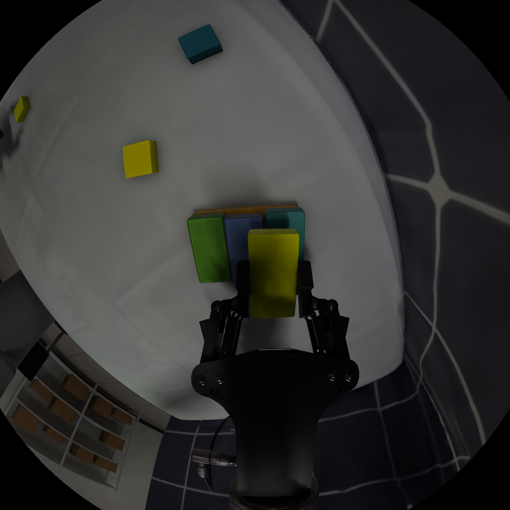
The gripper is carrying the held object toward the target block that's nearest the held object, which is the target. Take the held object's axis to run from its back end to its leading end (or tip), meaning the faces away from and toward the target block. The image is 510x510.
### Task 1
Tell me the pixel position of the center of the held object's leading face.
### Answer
[272, 270]

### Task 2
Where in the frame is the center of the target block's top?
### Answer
[246, 253]

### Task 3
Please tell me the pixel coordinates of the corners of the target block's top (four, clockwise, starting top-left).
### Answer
[223, 218], [263, 215], [267, 283], [232, 284]

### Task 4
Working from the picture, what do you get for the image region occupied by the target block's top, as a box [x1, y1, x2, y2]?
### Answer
[223, 215, 267, 284]

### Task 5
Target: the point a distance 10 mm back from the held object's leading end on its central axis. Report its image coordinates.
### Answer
[273, 277]

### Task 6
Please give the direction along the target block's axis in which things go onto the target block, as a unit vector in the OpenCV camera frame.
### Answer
[0.02, -0.43, 0.90]

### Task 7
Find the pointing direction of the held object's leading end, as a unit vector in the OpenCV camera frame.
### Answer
[0.04, -0.34, 0.94]

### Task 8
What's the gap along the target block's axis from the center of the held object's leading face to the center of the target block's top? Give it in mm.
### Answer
28.0 mm

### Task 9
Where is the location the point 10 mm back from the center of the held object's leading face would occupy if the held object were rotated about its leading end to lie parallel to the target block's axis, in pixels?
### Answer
[273, 278]

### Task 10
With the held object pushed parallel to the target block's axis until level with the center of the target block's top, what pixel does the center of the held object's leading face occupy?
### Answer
[270, 253]

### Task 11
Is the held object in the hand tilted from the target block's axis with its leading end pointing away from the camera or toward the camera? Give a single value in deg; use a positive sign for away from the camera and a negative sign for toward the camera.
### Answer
6
